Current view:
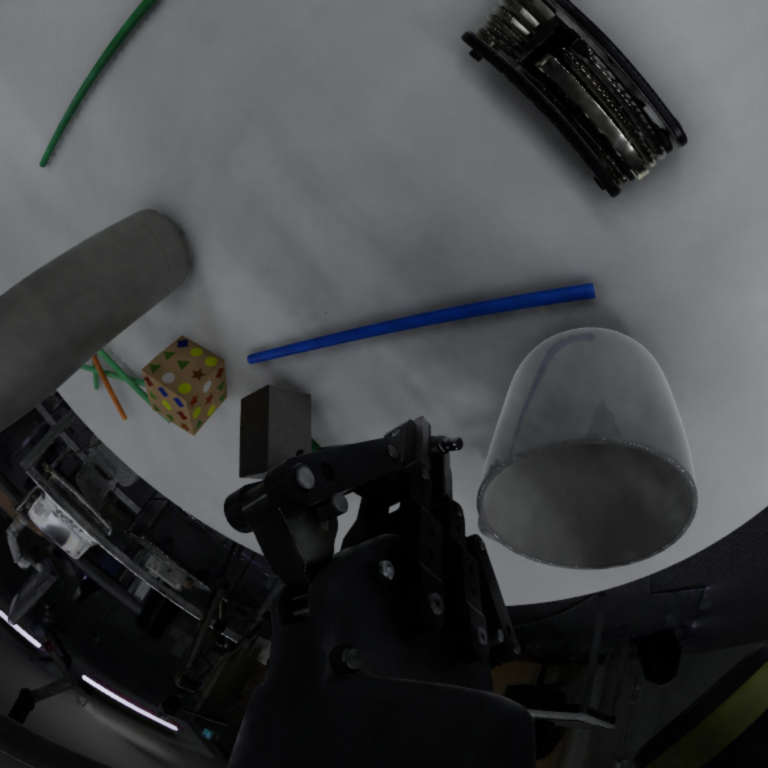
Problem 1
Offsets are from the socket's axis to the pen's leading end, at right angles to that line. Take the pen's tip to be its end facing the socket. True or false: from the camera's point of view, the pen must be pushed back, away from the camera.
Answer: True
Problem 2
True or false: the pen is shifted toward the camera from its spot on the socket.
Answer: True
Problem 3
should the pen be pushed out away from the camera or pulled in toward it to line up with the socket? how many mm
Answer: pushed out away from the camera, 2.0 mm
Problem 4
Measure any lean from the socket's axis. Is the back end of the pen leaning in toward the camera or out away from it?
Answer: toward
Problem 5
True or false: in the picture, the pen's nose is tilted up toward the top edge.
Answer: True
